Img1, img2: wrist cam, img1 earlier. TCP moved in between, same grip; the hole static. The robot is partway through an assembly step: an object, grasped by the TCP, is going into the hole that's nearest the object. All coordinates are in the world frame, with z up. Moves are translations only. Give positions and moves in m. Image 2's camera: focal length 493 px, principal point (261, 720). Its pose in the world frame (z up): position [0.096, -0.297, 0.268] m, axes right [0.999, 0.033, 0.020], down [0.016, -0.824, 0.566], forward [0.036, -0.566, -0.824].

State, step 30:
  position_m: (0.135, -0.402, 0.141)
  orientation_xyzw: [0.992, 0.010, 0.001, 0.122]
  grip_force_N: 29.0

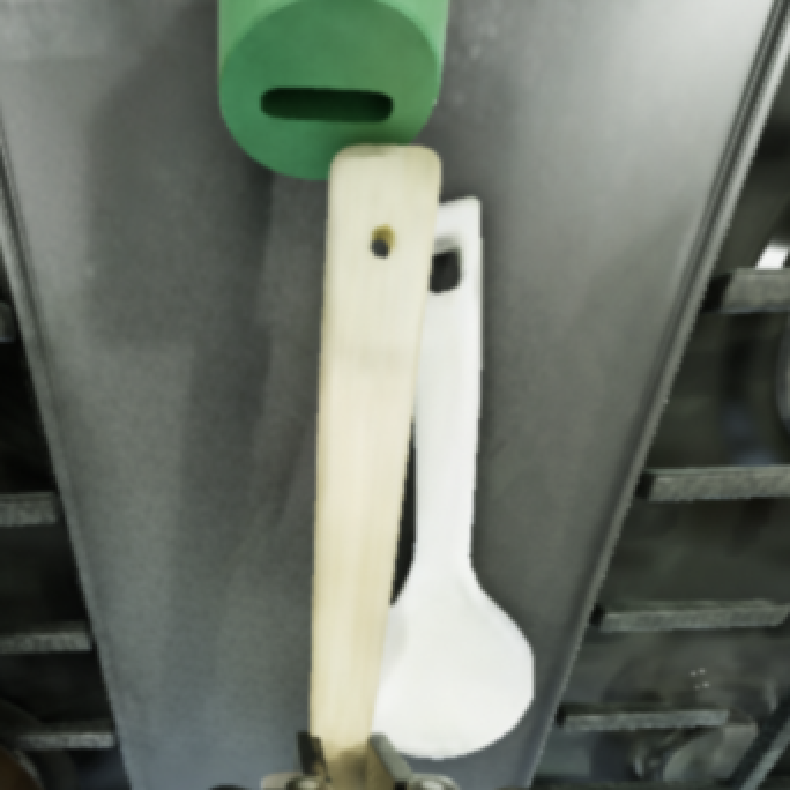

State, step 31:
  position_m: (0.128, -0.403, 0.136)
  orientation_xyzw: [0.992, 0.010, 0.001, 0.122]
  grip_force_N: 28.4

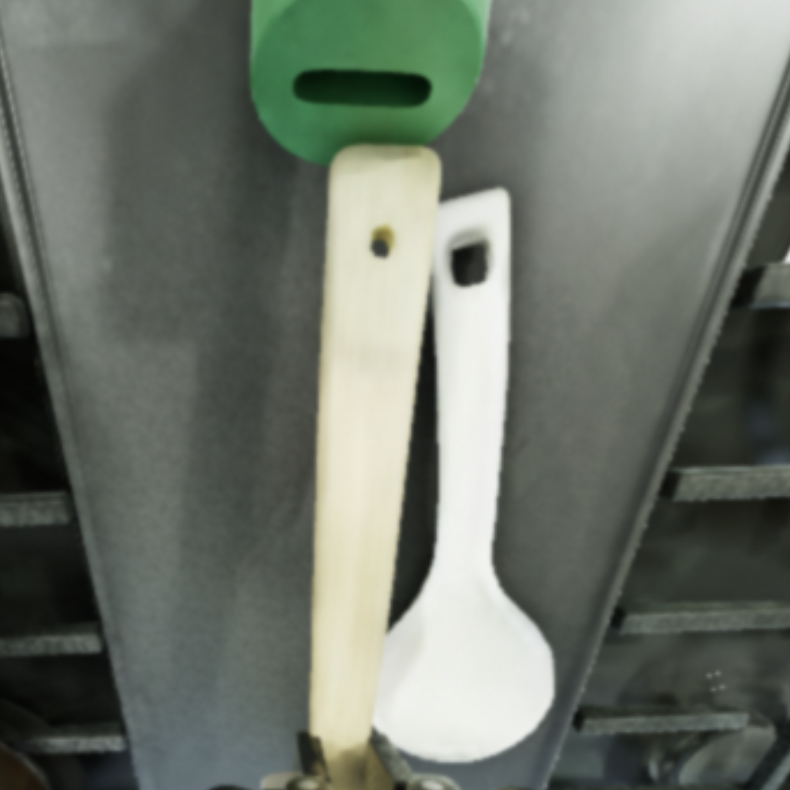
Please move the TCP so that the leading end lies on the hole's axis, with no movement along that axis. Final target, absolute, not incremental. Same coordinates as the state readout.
(0.119, -0.399, 0.150)
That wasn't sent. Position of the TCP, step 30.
(0.135, -0.402, 0.141)
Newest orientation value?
[0.992, 0.010, 0.001, 0.122]
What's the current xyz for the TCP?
(0.128, -0.403, 0.136)
